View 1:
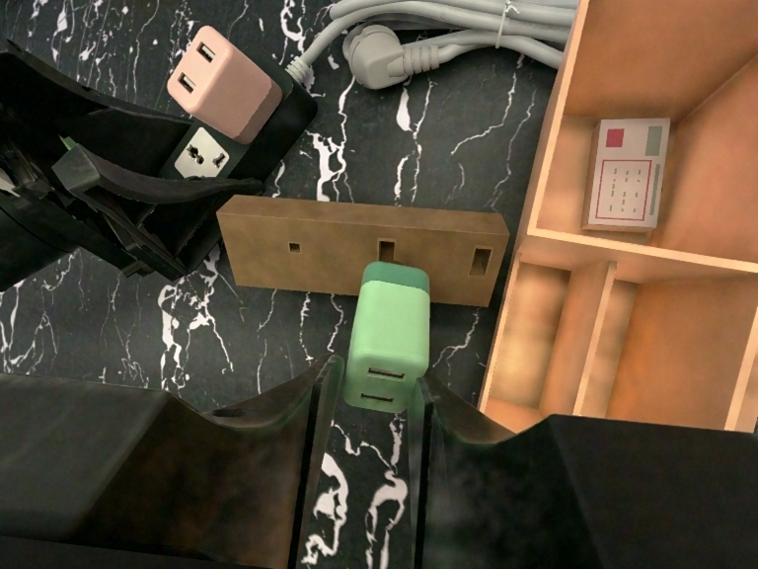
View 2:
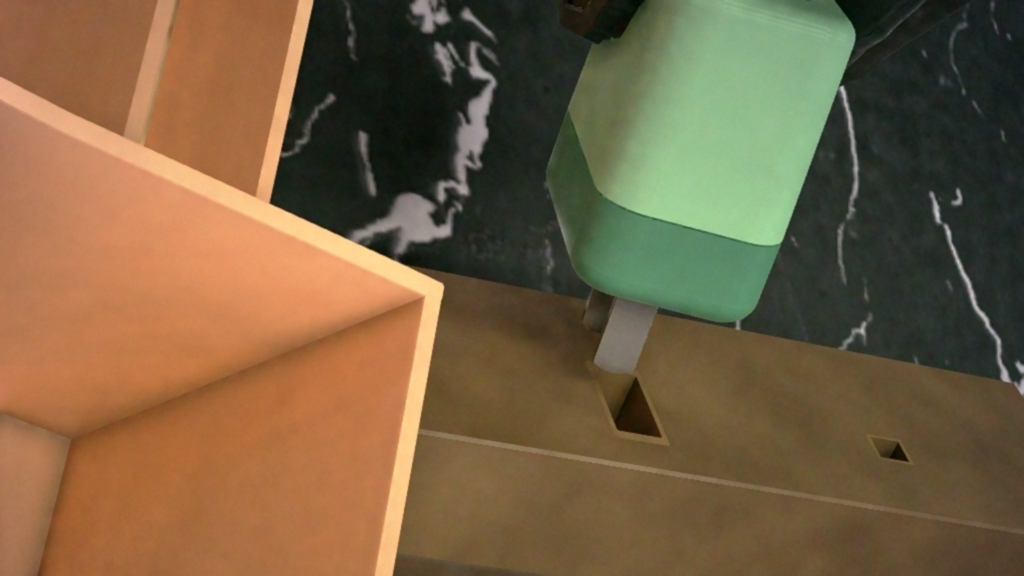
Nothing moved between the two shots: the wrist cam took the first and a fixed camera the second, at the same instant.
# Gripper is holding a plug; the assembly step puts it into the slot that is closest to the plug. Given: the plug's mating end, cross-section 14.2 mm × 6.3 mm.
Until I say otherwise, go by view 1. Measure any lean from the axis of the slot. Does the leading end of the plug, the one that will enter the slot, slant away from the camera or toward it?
toward
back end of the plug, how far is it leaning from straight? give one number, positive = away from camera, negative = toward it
+7°
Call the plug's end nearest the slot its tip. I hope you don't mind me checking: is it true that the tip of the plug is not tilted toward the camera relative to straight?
No
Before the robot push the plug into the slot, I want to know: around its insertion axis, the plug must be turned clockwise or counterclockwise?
Counterclockwise
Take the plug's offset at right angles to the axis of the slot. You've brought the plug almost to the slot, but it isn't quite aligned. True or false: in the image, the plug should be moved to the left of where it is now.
True
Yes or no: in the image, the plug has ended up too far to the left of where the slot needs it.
No
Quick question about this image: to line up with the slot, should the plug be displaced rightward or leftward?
It should be displaced leftward.
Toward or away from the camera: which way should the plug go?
Toward the camera
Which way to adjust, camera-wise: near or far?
Near.
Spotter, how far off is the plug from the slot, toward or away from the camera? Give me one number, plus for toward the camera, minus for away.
-6.2 mm
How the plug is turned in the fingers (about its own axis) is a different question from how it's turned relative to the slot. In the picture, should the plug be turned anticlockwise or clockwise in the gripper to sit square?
anticlockwise
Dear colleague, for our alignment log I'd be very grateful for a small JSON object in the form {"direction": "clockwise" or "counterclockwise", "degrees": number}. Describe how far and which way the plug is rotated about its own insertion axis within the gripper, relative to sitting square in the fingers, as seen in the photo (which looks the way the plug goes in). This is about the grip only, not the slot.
{"direction": "clockwise", "degrees": 9}
